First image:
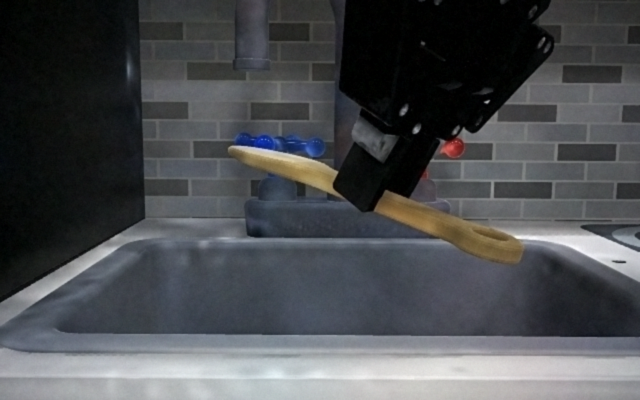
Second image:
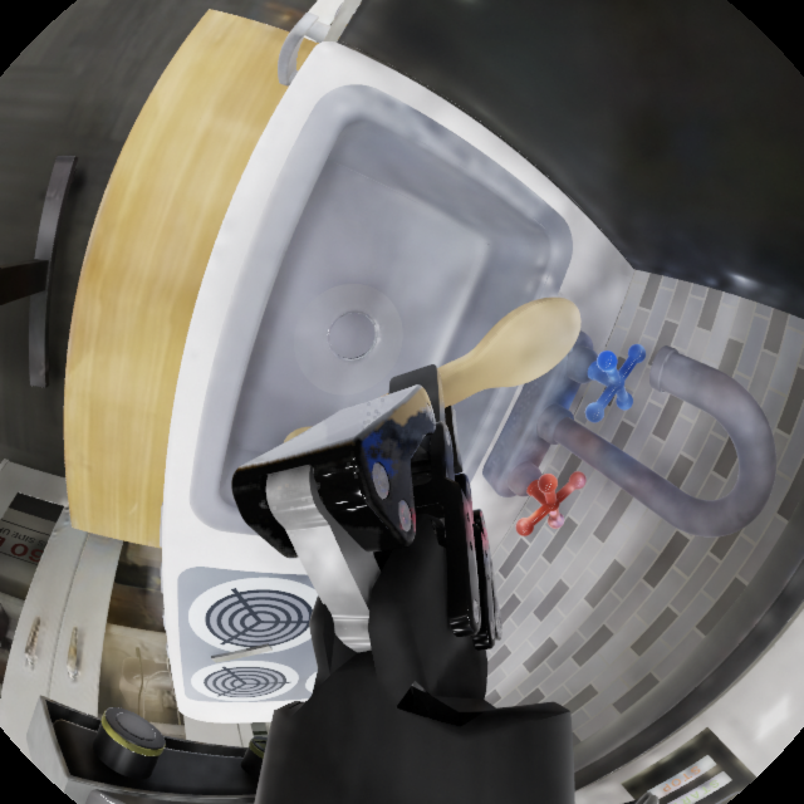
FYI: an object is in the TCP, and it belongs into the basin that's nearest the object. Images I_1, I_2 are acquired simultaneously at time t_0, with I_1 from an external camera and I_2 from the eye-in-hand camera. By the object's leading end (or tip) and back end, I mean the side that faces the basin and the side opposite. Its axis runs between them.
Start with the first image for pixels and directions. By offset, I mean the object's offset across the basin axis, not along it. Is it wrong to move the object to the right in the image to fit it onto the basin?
No
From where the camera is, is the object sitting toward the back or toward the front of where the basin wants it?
back
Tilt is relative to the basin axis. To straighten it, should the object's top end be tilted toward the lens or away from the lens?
Away from the lens, 4 degrees.
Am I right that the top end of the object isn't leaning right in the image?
No
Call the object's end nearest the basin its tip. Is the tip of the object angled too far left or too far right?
Too far left
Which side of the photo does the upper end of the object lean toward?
The right.
